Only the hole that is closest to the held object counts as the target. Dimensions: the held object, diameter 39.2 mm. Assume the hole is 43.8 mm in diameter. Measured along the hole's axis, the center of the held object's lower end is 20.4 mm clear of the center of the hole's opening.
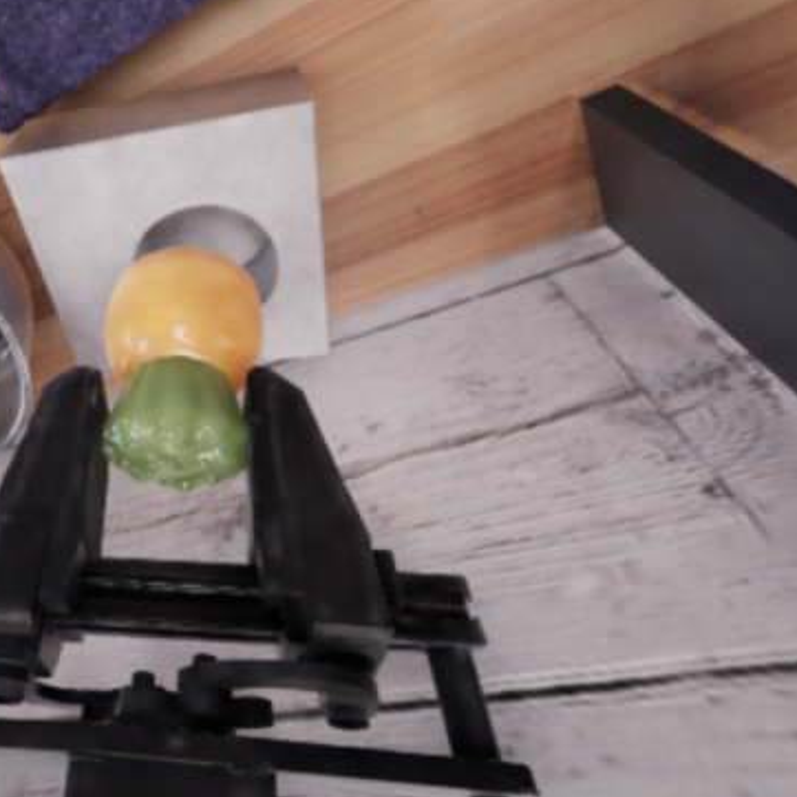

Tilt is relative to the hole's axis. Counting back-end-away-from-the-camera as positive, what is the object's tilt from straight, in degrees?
10 degrees
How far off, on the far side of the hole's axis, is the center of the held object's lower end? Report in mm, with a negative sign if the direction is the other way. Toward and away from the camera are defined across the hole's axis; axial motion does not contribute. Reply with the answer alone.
-6.1
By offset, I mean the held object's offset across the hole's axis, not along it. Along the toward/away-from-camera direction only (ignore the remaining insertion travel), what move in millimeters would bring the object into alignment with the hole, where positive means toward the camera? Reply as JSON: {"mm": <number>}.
{"mm": -6.1}
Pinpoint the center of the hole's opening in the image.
[204, 271]
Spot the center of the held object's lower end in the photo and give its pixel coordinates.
[186, 294]
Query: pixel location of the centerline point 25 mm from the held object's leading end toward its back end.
[182, 373]
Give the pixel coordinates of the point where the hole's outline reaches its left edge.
[130, 267]
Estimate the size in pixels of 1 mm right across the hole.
3.4
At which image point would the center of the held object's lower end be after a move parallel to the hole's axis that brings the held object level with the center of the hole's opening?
[189, 253]
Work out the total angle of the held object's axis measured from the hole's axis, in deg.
10
